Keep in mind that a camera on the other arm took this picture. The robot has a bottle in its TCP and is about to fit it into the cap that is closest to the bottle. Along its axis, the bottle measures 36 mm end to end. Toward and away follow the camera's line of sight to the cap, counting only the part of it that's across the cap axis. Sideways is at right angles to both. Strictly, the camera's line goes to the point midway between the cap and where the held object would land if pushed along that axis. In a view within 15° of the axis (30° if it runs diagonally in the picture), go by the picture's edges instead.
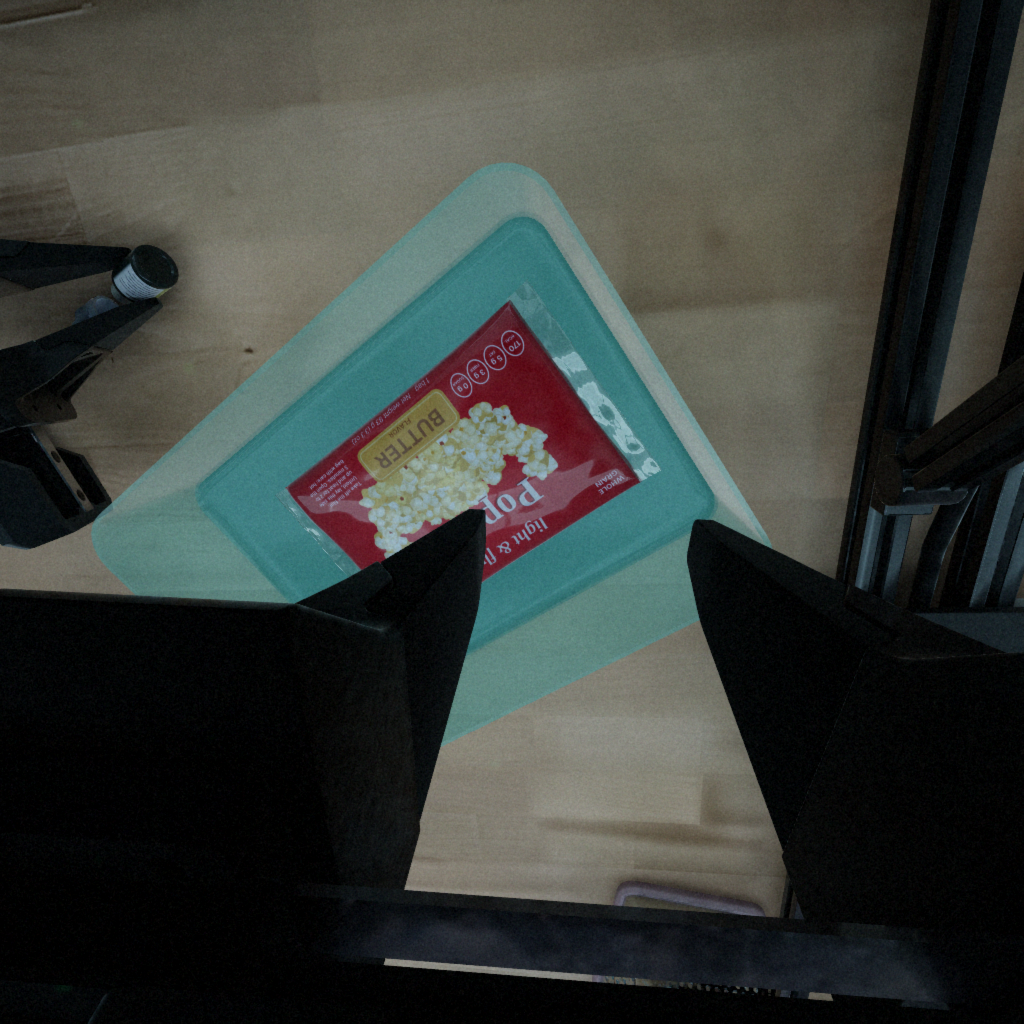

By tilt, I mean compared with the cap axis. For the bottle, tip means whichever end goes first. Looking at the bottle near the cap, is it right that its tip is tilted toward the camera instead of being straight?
No

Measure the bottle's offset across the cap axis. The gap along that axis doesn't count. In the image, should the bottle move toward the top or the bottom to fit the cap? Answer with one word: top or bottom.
bottom

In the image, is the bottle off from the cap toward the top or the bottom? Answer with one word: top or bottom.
top
